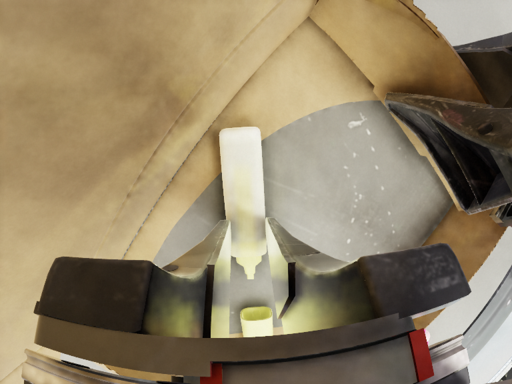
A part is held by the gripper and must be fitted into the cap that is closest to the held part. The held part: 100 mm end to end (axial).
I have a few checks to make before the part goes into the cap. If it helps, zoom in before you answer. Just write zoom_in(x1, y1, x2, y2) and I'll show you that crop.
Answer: zoom_in(180, 210, 300, 330)
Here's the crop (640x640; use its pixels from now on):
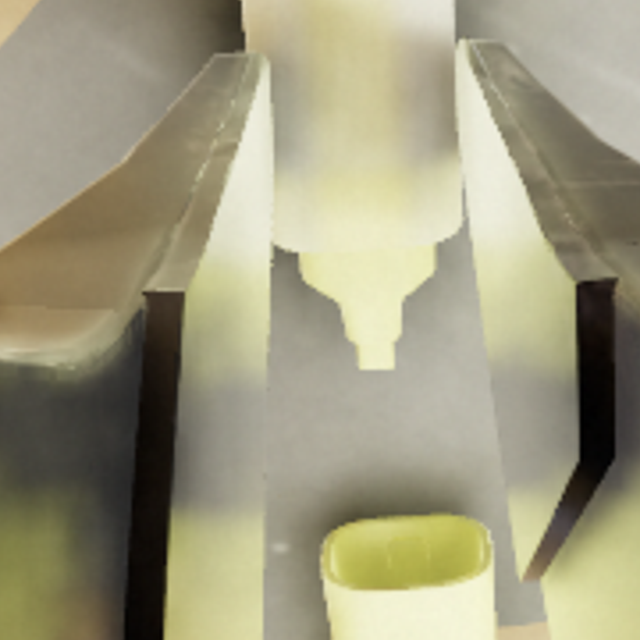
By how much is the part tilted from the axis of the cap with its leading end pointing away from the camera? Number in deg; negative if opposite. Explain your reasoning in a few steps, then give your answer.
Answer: If it were straight, the part would be seen about 55° from end-on
It's seen about 52° from end-on
Its rear end leans 55 - 52 = 3° closer to the camera, so its leading end points farther from the camera
So: 3
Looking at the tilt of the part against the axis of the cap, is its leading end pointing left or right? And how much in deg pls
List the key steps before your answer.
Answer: Leading end at [376, 366]
30 mm back along its center line: [360, 166]
If it were straight, that would be at [357, 161]
The difference has a component of 2.1 px right
At about 8.42 px/mm, that's 2.1 / 8.42 = 0.2 mm
Its rear end leans asin(0.2 / 30) = 0° that way
So: 0°
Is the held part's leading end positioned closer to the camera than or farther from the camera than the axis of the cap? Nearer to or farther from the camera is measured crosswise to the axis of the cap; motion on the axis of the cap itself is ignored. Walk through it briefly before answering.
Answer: Leading end at [376, 366], cap at [406, 552]
Gap along the axis ≈ 30.8 mm
Pushed straight in, it lands at [393, 539]
Its miss has a component of 13.3 px farther from the camera
Scale that way ≈ 4.66 px/mm
Offset = 13.3 / 4.66 = 2.9 mm
So: farther
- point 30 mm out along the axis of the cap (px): [391, 382]
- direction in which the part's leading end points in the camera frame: [0.05, 0.95, 0.31]
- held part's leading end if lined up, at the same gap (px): [391, 377]
